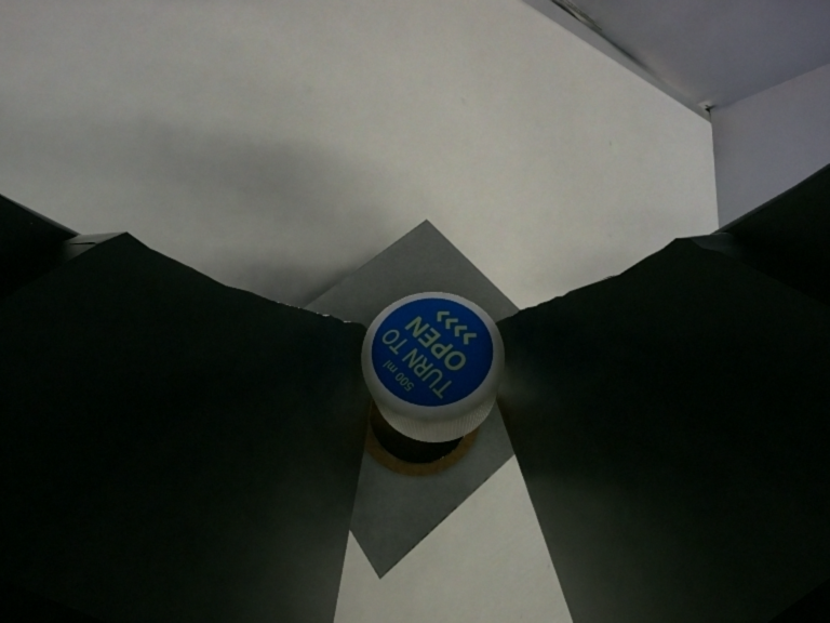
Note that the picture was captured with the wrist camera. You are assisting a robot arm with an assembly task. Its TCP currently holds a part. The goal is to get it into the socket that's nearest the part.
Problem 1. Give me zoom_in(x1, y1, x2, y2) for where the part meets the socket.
zoom_in(310, 250, 550, 490)
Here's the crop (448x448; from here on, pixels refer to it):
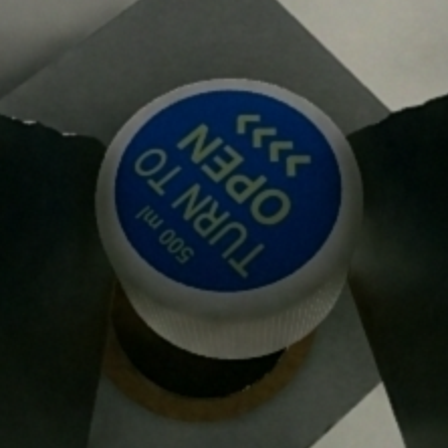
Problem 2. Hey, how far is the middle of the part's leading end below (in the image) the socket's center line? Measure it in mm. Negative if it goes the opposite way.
-3.7
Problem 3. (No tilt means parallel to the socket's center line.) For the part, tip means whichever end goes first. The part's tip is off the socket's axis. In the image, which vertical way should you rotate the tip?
Up
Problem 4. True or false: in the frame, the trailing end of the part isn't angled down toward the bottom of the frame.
True
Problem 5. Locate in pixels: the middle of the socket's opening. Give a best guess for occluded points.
(198, 288)
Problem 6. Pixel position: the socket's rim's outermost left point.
(98, 289)
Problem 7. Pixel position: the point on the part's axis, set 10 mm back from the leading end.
(228, 204)
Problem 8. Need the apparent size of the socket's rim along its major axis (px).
212
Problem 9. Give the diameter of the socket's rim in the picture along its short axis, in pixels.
203
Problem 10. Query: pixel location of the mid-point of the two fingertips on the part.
(218, 127)
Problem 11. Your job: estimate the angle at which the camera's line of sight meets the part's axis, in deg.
23
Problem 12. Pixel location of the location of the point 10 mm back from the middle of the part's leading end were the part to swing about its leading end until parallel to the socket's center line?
(228, 222)
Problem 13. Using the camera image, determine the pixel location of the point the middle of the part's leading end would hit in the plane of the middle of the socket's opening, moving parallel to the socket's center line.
(235, 265)
